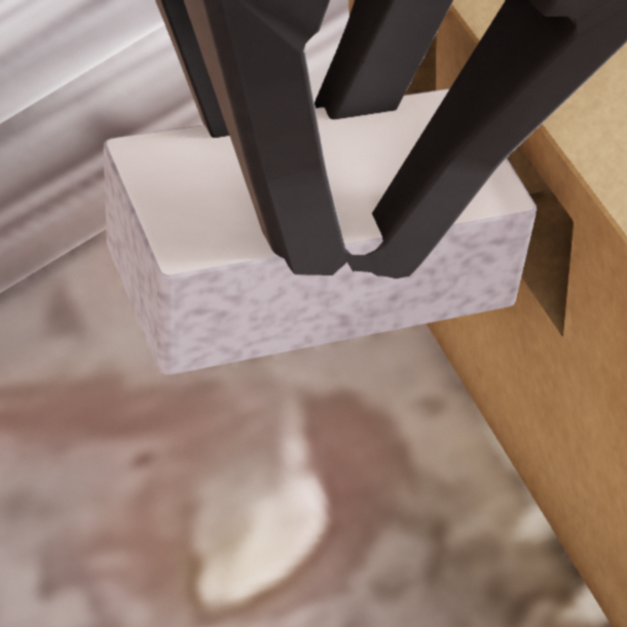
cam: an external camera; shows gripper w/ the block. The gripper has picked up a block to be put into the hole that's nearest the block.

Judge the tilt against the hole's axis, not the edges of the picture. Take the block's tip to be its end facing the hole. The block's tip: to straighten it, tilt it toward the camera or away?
Toward, by 3°.
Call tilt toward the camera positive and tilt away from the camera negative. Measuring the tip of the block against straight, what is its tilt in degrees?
-3°
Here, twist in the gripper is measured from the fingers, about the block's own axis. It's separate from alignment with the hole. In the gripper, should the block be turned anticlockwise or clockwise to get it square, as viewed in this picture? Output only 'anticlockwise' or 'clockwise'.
anticlockwise
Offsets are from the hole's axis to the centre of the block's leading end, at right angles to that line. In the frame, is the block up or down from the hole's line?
It's up from the line in the frame.
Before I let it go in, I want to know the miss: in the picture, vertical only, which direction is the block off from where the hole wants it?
Up
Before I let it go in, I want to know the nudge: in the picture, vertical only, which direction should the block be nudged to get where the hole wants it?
Down
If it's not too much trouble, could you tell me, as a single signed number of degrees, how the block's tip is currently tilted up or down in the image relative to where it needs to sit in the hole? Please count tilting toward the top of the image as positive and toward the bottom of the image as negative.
-5°
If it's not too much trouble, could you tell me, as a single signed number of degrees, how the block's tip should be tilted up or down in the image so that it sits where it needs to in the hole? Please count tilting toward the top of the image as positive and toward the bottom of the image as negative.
+5°
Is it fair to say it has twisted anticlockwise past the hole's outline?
No
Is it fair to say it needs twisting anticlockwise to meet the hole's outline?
Yes
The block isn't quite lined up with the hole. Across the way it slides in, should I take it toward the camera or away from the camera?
away
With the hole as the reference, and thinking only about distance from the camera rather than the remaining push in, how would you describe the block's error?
Closer to the camera than the target
